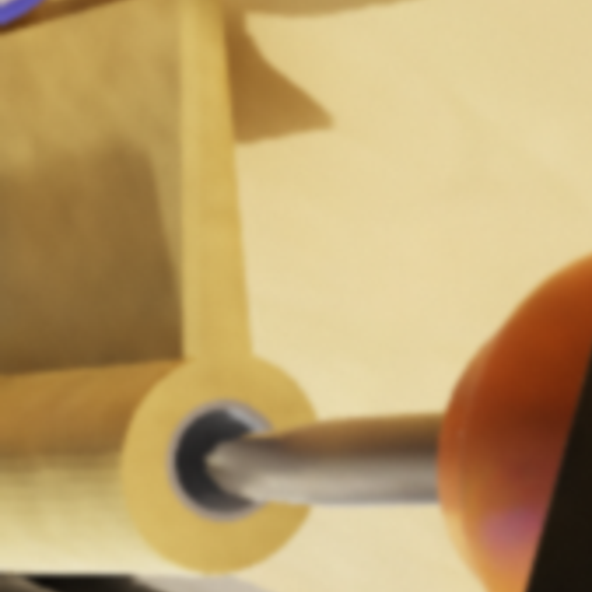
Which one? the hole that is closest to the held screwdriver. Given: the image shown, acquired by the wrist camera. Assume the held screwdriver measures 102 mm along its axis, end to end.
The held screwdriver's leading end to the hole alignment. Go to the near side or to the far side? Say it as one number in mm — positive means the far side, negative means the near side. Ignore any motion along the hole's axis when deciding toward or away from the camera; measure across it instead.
4.9
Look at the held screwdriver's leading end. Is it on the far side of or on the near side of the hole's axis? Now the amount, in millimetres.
Near side, 4.9 mm
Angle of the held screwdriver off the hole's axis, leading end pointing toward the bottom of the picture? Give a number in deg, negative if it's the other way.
-0.9
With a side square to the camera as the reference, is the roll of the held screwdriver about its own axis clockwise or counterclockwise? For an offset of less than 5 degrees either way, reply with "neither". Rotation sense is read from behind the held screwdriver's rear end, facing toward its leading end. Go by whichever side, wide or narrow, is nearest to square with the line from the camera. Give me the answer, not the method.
Counterclockwise
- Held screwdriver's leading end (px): (210, 463)
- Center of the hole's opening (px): (225, 462)
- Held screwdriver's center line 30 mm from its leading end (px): (462, 461)
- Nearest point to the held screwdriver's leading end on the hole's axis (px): (275, 460)
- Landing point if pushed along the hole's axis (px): (160, 465)
